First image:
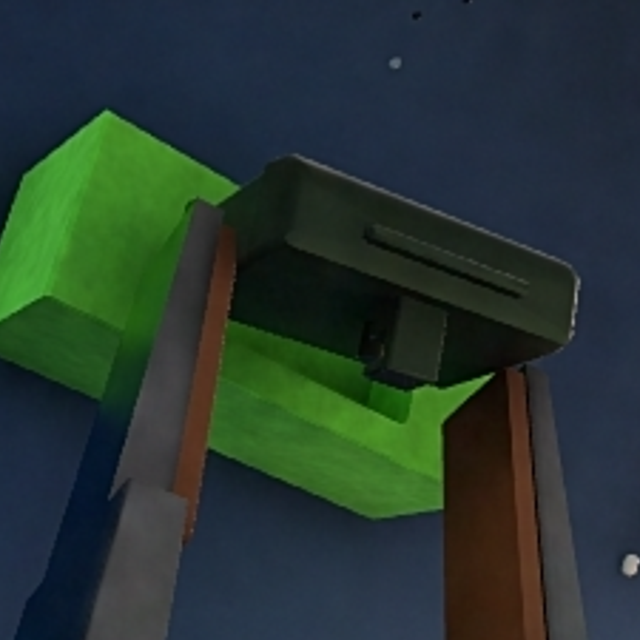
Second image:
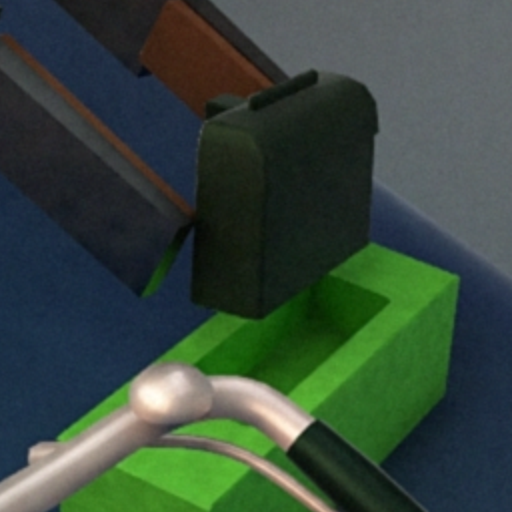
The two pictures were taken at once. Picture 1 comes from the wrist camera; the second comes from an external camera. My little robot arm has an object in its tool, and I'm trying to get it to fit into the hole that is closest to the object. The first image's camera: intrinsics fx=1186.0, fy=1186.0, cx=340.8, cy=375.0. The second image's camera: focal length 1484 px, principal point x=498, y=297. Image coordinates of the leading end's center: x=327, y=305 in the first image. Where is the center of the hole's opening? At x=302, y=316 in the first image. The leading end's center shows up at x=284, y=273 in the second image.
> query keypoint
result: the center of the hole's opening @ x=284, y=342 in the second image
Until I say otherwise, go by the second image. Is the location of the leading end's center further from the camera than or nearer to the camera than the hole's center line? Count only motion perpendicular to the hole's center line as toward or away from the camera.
further
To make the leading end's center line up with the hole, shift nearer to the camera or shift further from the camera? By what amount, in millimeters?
nearer, 4.3 mm
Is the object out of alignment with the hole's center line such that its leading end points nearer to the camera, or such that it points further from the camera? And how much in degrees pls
nearer, 10°
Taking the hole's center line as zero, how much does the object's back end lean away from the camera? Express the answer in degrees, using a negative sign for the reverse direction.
10
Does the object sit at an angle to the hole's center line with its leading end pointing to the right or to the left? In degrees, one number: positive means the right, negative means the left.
-1
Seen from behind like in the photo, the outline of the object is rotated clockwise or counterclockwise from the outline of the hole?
counterclockwise
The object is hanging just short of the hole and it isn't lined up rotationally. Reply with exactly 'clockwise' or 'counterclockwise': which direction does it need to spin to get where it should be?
clockwise
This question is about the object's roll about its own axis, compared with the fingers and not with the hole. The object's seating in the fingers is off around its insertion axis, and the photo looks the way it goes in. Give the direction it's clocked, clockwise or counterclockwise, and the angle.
counterclockwise, 7°
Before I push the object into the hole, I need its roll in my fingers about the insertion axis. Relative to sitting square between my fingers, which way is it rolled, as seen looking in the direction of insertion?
Counterclockwise
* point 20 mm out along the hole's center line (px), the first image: x=386, y=284
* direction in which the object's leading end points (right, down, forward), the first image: [-0.45, 0.17, 0.87]
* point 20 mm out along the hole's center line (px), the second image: x=289, y=246
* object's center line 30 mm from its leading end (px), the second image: x=296, y=108
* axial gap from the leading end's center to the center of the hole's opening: 11.7 mm
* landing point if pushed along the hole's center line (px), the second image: x=282, y=327
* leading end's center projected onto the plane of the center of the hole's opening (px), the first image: x=281, y=323
